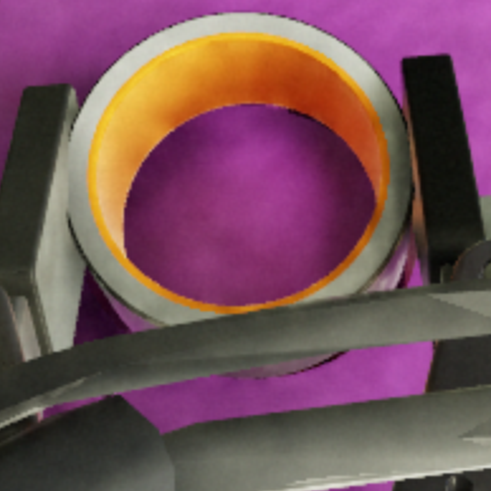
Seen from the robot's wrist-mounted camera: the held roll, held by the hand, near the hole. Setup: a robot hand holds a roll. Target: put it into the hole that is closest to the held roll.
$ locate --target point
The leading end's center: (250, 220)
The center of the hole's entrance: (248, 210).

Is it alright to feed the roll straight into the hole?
No. Tilt the roll's rear end 5° right and 7° away from the camera, pivoting on its leading end. Shift the roll 3.2 mm away from the camera. Then guide it straight in.

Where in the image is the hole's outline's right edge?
(420, 233)

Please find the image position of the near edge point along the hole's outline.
(224, 380)

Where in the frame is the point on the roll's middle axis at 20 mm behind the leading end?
(245, 173)

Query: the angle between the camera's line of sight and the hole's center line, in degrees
25°

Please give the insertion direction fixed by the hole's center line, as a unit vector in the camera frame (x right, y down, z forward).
[-0.09, 0.53, 0.84]

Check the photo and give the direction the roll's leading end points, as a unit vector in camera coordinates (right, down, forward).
[0.00, 0.44, 0.90]

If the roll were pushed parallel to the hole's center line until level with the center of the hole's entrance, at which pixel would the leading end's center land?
(249, 230)

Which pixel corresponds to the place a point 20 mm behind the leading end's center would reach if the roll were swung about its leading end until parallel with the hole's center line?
(259, 158)
